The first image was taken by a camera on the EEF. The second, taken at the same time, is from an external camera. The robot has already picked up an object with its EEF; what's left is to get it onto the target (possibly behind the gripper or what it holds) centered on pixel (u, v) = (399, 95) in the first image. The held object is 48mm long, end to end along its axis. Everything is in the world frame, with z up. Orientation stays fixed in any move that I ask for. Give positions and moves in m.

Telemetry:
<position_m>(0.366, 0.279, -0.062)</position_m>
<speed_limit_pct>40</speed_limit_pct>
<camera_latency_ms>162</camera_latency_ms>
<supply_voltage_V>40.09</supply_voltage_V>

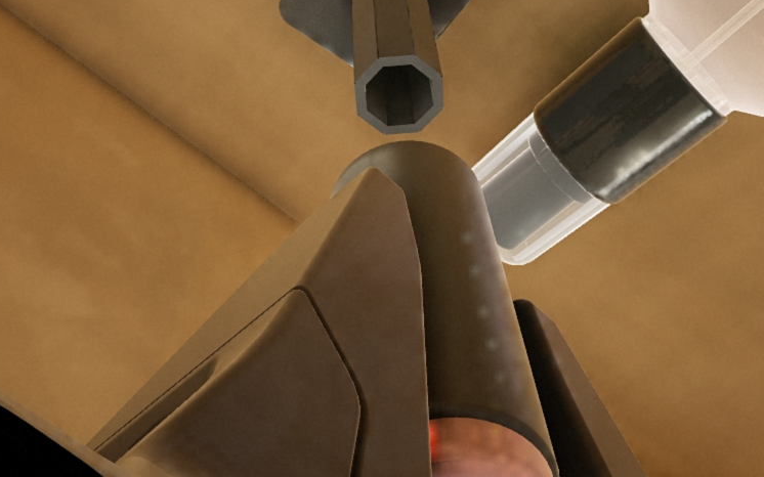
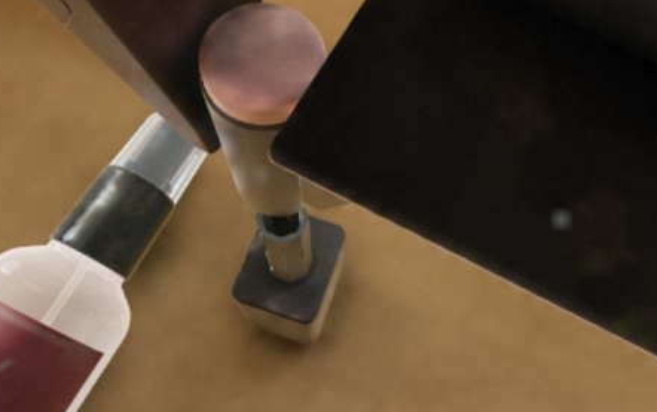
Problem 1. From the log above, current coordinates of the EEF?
(0.366, 0.279, -0.062)

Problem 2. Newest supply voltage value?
40.09 V

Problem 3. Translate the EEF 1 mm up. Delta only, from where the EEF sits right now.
(0.000, 0.000, 0.001)
